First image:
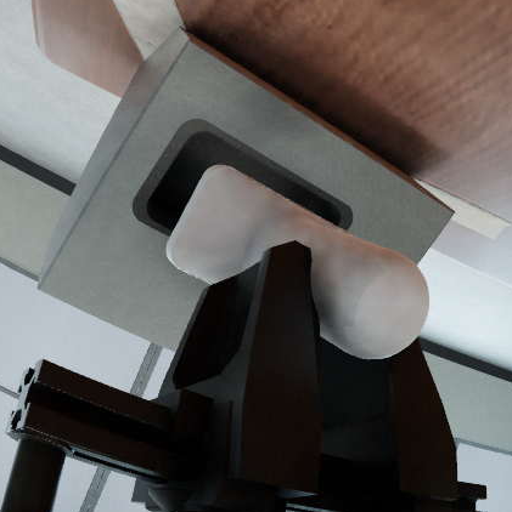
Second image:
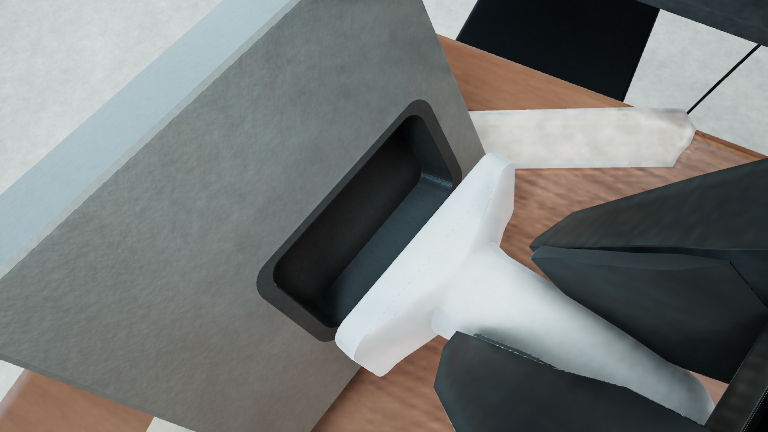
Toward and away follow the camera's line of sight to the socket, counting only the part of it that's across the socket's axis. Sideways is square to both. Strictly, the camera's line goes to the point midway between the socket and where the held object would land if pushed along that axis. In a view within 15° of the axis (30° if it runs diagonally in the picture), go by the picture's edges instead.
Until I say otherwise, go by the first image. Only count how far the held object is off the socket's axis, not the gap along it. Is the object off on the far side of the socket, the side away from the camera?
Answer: Yes
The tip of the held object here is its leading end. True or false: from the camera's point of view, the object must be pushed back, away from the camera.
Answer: False
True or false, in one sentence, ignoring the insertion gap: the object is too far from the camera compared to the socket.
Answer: True, it is too far from the camera.
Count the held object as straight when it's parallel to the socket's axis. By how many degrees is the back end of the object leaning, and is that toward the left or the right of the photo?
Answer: 15.4°, toward the right.
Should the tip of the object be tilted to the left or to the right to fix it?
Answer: The tip should be tilted to the right.
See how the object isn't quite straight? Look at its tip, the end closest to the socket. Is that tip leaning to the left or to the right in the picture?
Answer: Left
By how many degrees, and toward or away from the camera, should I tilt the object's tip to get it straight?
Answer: 8.0 degrees, toward the camera.
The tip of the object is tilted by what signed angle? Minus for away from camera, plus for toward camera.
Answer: -8.0°
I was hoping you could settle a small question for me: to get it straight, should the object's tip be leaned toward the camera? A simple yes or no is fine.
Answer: Yes
